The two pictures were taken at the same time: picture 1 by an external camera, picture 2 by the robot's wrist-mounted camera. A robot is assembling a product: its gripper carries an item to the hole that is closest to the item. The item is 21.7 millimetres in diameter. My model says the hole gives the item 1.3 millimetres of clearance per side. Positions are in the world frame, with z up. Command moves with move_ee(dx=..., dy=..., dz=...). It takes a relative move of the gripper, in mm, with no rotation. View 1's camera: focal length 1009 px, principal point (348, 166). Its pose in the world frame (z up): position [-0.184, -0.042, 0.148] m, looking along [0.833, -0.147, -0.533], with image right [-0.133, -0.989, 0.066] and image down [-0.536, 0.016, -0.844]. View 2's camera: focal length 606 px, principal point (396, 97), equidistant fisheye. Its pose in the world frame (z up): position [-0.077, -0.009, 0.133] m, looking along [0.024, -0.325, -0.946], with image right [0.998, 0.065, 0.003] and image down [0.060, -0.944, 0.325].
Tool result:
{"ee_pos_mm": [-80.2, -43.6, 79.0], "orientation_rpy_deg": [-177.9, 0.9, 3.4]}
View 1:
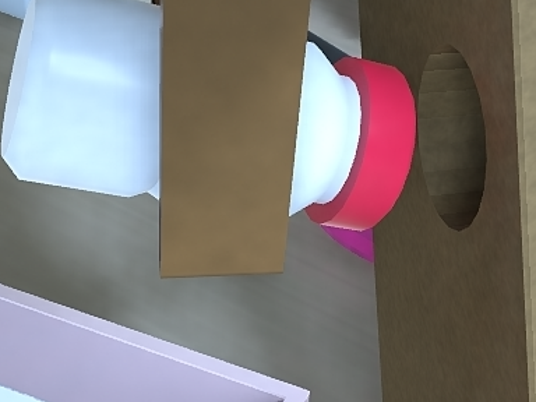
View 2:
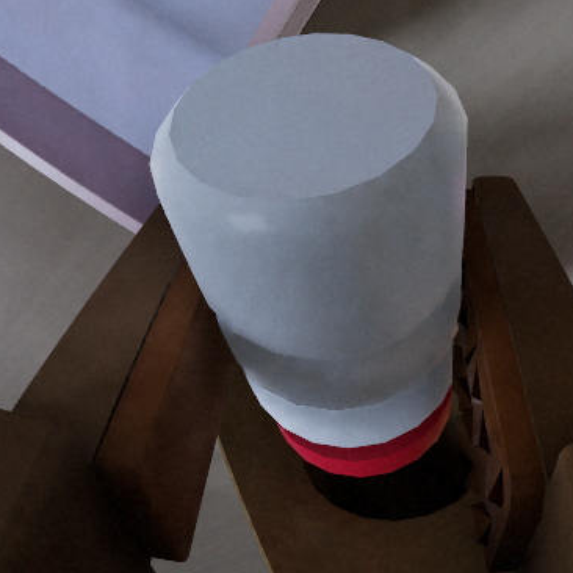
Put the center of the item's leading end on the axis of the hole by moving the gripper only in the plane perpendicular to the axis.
move_ee(dx=3.0, dy=0.4, dz=-1.1)
